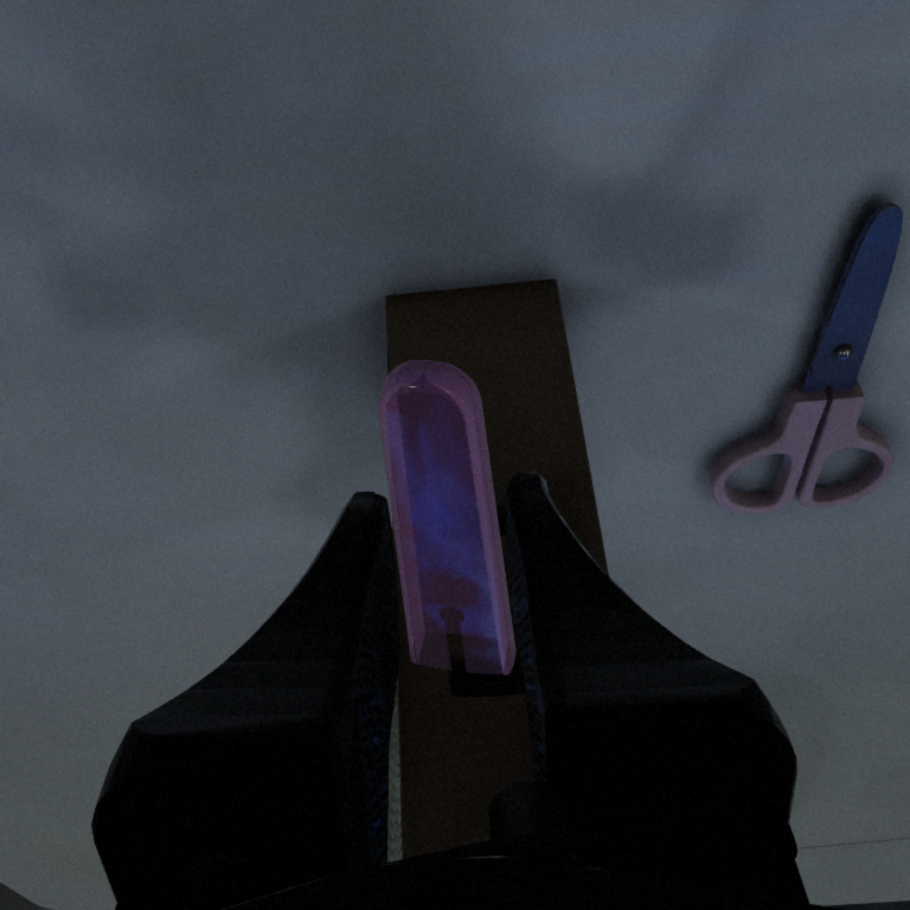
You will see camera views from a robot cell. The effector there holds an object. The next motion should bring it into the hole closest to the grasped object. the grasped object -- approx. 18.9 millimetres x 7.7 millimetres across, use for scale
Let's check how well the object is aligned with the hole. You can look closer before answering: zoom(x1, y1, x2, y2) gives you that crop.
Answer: zoom(260, 370, 620, 730)
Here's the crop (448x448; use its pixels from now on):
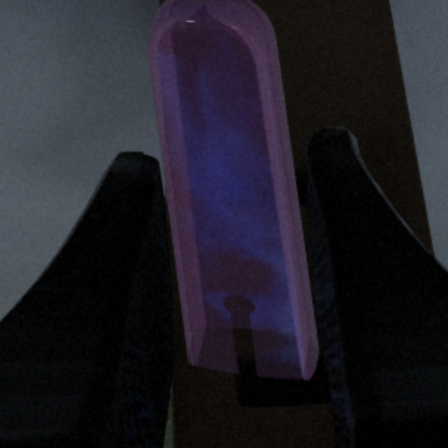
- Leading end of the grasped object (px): (253, 352)
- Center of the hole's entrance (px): (306, 373)
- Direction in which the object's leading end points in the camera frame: [0.08, 0.69, 0.72]
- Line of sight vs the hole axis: 26°
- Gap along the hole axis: 2.5 mm
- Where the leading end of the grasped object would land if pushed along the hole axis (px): (254, 360)
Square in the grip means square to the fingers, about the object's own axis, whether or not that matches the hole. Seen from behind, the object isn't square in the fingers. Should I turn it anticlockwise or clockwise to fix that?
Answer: anticlockwise
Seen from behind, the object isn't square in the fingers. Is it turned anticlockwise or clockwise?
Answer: clockwise
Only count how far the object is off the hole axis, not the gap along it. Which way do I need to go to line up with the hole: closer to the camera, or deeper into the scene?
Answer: Closer to the camera.
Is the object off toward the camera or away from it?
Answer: away
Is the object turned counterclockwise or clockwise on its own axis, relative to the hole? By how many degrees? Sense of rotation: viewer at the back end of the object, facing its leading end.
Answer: 14° clockwise
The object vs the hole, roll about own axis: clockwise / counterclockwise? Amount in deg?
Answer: 14° clockwise
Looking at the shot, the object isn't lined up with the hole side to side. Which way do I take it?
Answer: Right
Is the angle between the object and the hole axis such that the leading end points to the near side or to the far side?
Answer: Near side
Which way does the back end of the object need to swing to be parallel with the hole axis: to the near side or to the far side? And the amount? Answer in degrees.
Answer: 6° to the near side
